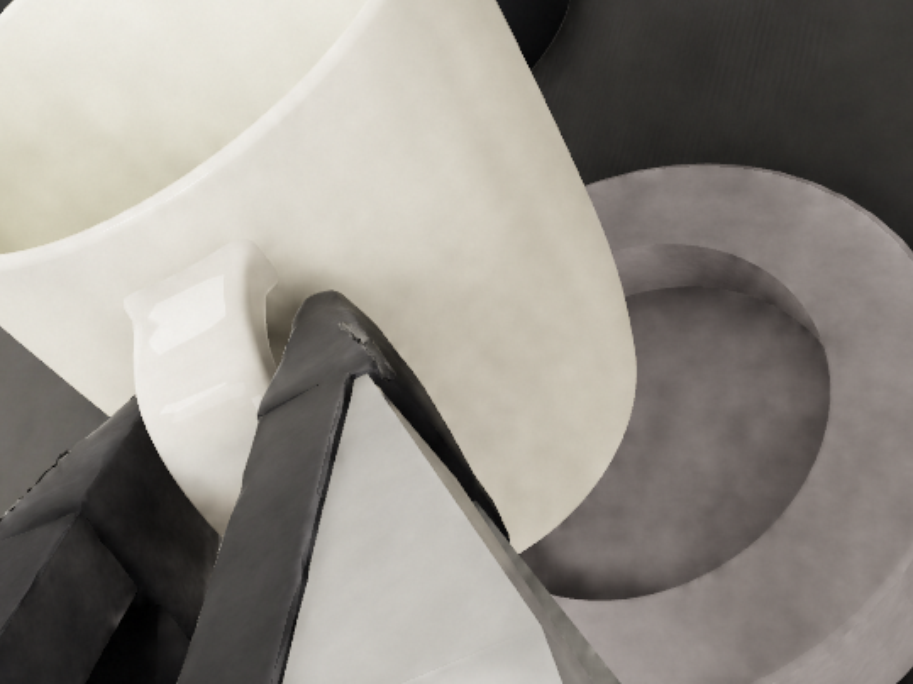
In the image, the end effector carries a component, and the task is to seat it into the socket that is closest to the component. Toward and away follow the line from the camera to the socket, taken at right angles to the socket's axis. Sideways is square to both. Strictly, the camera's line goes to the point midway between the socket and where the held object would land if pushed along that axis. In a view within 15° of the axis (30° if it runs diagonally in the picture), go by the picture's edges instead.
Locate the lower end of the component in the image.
(459, 421)
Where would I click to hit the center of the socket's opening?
(619, 408)
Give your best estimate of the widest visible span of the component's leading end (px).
376 px
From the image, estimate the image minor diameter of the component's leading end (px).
267 px
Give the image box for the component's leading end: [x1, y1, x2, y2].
[299, 276, 638, 590]
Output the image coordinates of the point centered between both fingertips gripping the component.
(244, 352)
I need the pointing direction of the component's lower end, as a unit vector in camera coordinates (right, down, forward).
[0.53, 0.66, 0.53]
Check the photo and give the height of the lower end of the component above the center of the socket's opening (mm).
27.4 mm
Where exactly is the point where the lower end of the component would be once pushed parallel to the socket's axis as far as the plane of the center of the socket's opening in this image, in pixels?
(531, 502)
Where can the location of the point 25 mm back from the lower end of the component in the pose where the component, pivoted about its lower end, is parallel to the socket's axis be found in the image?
(384, 335)
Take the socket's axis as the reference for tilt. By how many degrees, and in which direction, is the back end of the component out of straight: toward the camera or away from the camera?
5°, away from the camera
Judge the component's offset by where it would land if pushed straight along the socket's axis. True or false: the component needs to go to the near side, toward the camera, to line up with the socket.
False
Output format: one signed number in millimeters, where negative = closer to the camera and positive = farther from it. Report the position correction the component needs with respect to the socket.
4.2
